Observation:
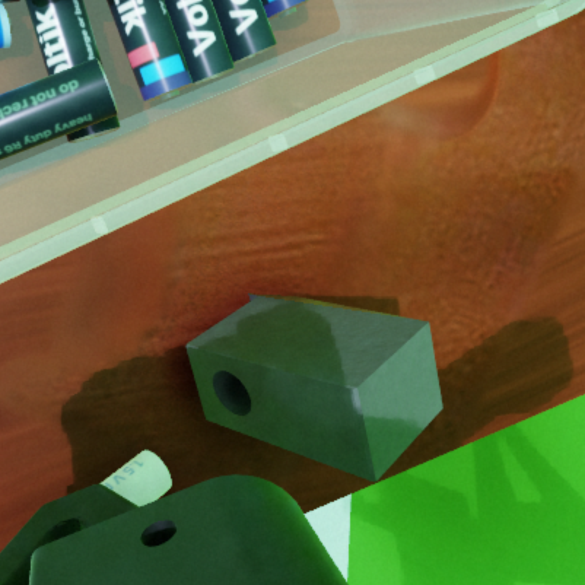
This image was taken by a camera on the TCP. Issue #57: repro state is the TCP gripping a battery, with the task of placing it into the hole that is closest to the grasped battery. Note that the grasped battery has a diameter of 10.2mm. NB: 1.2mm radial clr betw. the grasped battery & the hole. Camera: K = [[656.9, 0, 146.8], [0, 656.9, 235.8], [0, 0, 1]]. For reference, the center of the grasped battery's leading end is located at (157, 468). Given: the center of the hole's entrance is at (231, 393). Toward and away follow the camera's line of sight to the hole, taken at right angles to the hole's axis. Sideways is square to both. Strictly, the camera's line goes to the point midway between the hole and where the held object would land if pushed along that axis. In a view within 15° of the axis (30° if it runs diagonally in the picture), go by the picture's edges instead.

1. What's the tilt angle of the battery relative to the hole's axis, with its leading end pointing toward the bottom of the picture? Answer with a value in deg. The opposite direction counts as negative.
0

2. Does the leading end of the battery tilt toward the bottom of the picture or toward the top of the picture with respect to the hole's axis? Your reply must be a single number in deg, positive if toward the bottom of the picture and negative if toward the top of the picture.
0

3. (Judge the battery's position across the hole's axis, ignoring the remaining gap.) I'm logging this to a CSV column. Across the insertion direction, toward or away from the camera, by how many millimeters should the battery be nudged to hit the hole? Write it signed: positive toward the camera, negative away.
3.2

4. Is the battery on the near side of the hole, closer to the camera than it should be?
No

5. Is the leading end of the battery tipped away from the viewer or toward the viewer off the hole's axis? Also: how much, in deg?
0 deg

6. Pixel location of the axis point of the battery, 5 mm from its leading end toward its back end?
(141, 481)

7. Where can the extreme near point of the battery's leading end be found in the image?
(165, 462)

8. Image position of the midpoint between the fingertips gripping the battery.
(83, 523)

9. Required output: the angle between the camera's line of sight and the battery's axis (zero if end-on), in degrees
64

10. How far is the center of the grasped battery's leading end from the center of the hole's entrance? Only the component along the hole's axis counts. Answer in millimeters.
27.0 mm

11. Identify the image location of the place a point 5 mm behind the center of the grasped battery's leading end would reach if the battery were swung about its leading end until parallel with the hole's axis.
(141, 481)

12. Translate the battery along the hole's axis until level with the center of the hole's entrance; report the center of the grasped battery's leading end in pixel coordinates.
(233, 408)

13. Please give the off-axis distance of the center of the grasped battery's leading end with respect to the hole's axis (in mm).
4.5
